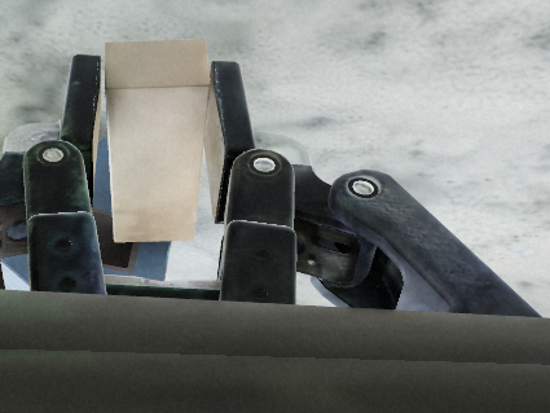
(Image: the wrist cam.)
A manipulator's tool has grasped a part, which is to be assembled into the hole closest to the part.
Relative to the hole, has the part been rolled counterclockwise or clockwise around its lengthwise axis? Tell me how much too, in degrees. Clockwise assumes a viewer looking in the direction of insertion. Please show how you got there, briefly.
Across its leading end, its midline runs from (113, 222) to (192, 220)
Matched to the hole, that would run from (114, 215) to (192, 227)
So it's rolled about 13° counterclockwise
Final answer: 13° counterclockwise
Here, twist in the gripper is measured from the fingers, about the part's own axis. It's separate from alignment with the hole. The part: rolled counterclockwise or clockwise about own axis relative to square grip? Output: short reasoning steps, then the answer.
Across its leading end, its midline runs from (113, 222) to (192, 220)
Square in the fingers, that would run from (113, 220) to (192, 222)
So it's rolled about 3° counterclockwise
Final answer: counterclockwise
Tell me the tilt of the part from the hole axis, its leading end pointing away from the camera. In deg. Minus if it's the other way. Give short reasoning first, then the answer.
If it were straight, the part would be seen about 31° from end-on
It's seen about 30° from end-on
Its tail end leans 31 - 30 = 1° towards the camera, so its leading end points away from the camera
Final answer: +1
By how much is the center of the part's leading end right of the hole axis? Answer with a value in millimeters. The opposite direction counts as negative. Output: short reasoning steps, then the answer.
Leading end at (152, 221), hole at (90, 235)
Gap along the axis ≈ 10.6 mm
Pushed straight in, it lands at (150, 238)
Its miss has a component of 60.5 px right
Scale that way ≈ 3.12 px/mm
Offset = 60.5 / 3.12 = 19.4 mm
Final answer: +19.4
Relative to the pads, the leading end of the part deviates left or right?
right
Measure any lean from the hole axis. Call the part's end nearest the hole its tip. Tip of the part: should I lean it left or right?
Left.
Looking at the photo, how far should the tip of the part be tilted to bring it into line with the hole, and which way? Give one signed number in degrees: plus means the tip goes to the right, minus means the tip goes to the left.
-3°
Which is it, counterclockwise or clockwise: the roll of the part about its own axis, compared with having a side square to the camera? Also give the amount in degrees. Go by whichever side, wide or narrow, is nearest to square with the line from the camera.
4° counterclockwise
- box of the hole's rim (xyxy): [41, 204, 137, 268]
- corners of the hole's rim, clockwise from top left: (54, 204), (137, 220), (127, 268), (41, 251)
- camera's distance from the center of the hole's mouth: 27.2 cm
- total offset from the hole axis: 19.4 mm
